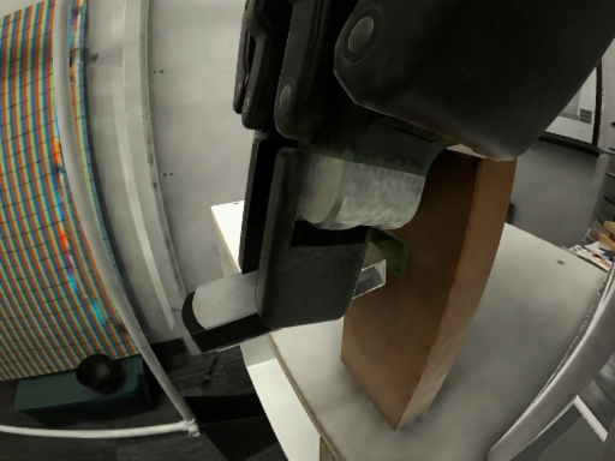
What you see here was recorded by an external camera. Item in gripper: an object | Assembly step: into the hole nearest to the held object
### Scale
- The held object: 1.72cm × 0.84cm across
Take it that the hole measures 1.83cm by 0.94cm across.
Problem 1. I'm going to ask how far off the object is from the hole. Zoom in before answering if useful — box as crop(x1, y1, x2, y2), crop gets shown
crop(90, 60, 470, 440)
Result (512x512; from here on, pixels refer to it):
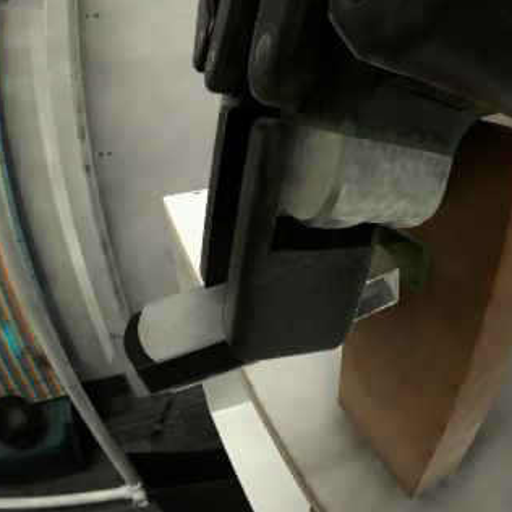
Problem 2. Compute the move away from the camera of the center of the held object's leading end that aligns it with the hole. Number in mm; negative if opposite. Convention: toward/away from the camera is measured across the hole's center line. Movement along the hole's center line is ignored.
0
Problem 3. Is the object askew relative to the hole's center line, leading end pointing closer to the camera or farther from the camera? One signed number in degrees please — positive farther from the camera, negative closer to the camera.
-4
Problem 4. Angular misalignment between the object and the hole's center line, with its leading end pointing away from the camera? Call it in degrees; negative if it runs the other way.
-4
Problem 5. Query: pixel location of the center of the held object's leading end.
(387, 259)
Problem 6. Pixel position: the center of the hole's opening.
(392, 249)
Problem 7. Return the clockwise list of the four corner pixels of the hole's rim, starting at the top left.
(370, 215), (423, 247), (416, 287), (368, 251)
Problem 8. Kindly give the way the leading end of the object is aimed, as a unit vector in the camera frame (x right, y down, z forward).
[0.90, -0.30, 0.31]
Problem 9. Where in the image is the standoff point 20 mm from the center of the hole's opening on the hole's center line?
(311, 271)
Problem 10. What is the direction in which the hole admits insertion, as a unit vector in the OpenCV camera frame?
[0.91, -0.19, 0.36]
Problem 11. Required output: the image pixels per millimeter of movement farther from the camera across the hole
2.6
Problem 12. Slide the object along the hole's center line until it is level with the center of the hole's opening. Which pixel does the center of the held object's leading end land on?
(394, 257)
